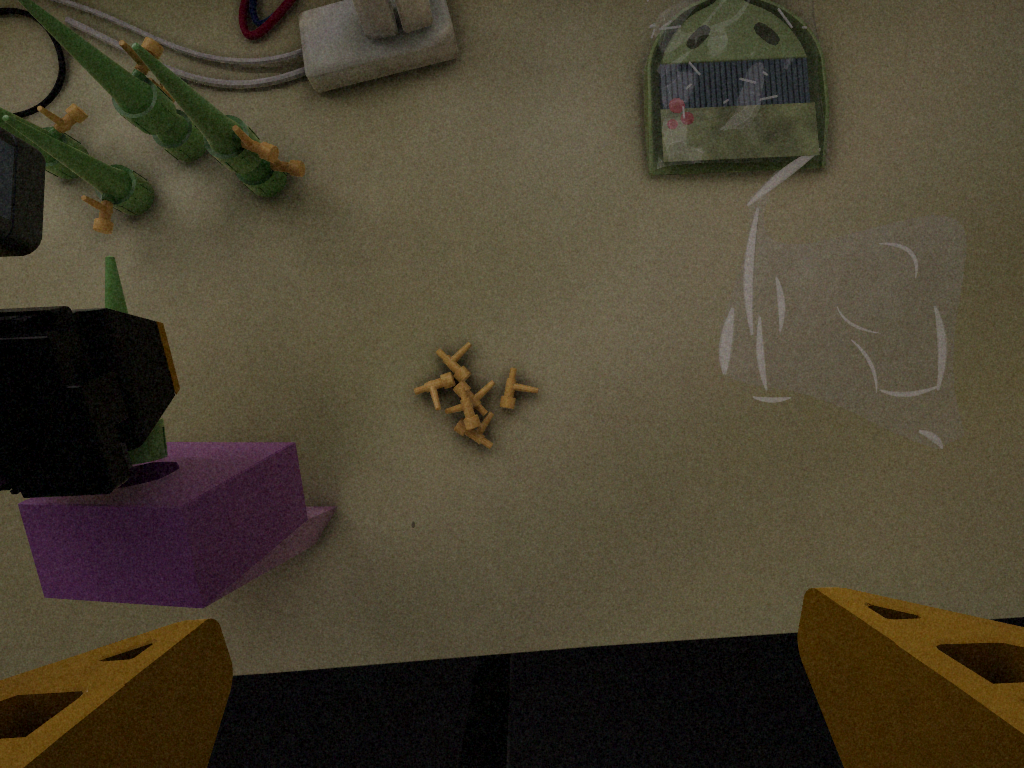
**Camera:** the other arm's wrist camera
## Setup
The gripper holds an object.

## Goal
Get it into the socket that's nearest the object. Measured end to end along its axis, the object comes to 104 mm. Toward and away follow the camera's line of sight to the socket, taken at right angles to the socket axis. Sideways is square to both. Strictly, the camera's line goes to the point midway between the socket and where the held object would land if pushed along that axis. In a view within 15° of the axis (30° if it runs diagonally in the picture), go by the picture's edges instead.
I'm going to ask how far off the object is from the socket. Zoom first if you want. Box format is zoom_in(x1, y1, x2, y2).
zoom_in(0, 260, 290, 550)
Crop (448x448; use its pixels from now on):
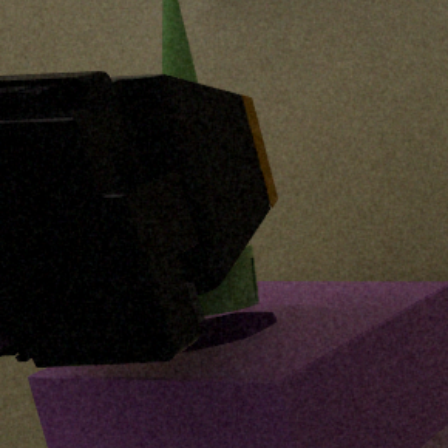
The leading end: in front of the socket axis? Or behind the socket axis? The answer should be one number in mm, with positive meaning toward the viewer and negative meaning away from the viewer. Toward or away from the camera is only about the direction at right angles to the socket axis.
2.5
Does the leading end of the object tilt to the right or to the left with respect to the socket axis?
left
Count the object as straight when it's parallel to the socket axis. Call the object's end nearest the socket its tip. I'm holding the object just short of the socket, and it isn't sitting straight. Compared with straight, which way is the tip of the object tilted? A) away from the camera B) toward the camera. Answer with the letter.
B
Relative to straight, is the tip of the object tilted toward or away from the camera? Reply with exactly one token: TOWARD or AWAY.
TOWARD
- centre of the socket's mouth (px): (216, 330)
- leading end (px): (206, 309)
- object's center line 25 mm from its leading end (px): (198, 235)
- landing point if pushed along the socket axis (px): (212, 333)
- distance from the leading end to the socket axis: 2.7 mm
